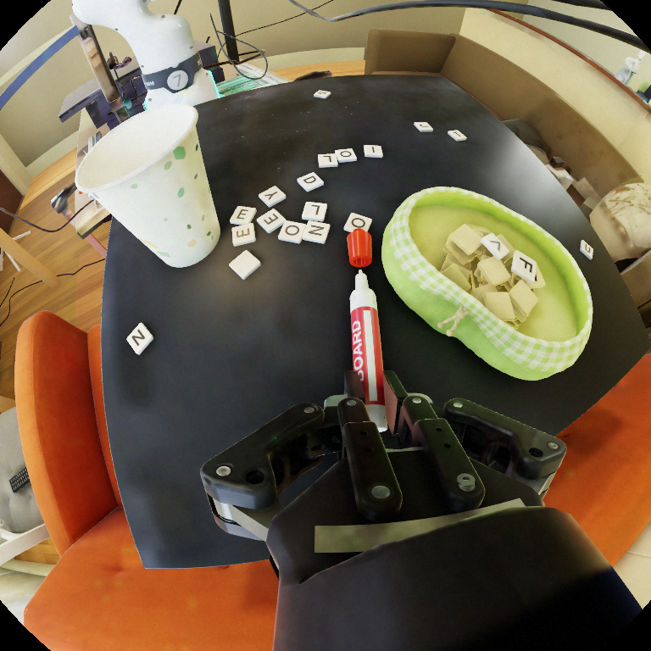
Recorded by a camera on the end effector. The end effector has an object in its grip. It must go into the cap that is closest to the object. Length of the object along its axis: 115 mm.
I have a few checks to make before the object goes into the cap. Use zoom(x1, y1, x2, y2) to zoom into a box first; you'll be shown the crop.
zoom(320, 220, 420, 320)
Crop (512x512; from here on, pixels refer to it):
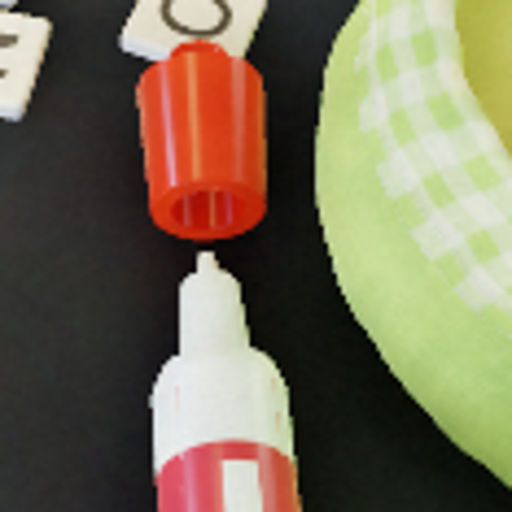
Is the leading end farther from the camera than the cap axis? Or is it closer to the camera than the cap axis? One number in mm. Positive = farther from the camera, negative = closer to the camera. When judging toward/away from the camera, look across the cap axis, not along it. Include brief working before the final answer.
Leading end at [206, 254], cap at [208, 210]
Gap along the axis ≈ 4.6 mm
Pushed straight in, it lands at [204, 227]
Its miss has a component of 16.7 px farther from the camera
Scale that way ≈ 3.73 px/mm
Offset = 16.7 / 3.73 = 4.5 mm
So: +4.5
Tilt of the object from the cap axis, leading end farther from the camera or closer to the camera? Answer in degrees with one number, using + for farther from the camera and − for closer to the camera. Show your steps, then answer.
If it were straight, the object would be seen about 59° from end-on
It's seen about 49° from end-on
Its rear end leans 59 - 49 = 10° closer to the camera, so its leading end points farther from the camera
So: +10
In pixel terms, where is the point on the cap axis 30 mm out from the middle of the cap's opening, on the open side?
[219, 399]
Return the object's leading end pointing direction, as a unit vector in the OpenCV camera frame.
[0.00, -0.86, 0.51]
